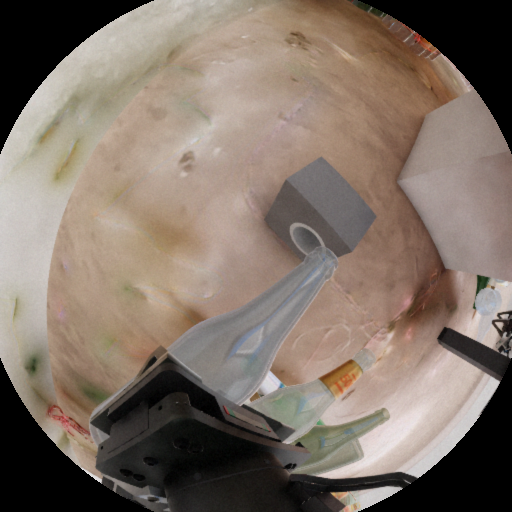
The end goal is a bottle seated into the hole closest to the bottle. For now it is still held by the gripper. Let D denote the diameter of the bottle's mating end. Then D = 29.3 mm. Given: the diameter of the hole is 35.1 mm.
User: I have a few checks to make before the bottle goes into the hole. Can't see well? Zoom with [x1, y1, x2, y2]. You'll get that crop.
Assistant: [240, 200, 410, 370]
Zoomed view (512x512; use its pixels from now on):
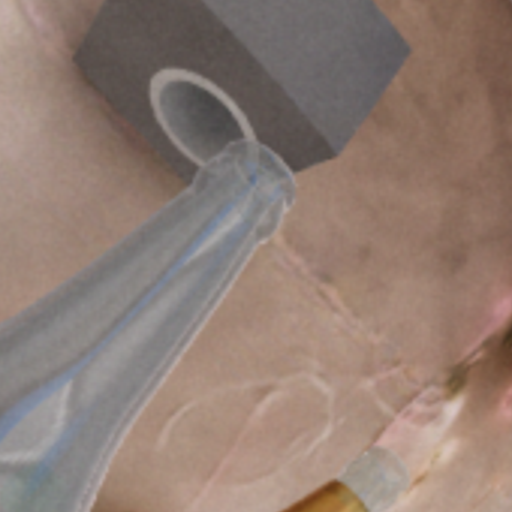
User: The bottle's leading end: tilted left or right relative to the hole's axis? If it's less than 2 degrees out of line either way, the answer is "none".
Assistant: none
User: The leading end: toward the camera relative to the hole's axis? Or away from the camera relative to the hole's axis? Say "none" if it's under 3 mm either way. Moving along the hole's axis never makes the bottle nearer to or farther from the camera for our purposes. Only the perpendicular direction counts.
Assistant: toward
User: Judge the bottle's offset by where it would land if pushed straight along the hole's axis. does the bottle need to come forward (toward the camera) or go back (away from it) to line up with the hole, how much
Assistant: back, 5.8 mm
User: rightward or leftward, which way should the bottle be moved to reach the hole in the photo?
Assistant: leftward
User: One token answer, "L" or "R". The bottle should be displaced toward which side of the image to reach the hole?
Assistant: L
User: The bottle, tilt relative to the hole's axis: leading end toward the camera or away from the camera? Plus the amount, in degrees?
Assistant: 0 degrees
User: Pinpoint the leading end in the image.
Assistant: (263, 171)
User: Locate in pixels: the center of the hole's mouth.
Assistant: (202, 126)
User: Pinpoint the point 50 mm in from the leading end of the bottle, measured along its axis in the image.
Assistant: (154, 289)
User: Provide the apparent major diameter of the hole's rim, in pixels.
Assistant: 112 px
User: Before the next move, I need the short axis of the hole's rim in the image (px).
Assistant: 57 px
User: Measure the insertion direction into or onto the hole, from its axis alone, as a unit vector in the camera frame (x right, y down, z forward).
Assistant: [0.72, -0.63, 0.29]
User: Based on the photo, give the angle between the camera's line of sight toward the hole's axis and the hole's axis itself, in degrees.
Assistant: 59 degrees
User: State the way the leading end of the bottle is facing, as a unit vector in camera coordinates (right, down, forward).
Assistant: [0.72, -0.63, 0.29]
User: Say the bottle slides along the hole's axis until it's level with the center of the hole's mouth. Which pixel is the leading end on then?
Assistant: (263, 171)
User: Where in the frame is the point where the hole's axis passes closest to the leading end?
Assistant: (201, 126)
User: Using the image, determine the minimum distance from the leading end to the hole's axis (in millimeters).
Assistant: 24.2 mm
